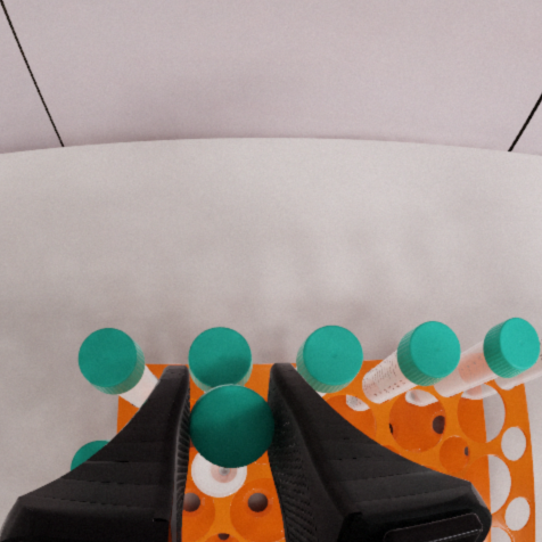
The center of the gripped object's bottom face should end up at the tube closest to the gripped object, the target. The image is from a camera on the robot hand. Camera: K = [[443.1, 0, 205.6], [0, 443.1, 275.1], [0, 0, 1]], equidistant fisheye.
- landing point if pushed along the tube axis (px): (230, 431)
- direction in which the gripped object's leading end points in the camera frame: [0.00, 0.30, 0.95]

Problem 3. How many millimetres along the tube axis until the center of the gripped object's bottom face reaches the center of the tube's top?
Unclear from nearly end-on: probably 17 to 32 mm. A look from the side would help.

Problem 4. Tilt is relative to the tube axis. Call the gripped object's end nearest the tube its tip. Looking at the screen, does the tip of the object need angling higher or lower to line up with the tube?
Lower

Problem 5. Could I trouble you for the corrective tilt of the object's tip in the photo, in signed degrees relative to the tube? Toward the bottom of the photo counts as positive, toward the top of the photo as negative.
+7°
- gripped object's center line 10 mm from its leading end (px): (232, 426)

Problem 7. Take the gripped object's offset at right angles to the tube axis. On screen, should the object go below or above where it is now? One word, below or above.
below

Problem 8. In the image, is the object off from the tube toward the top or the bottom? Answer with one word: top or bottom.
top
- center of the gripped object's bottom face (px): (230, 425)
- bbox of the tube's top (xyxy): [191, 443, 246, 497]
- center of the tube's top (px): (219, 470)
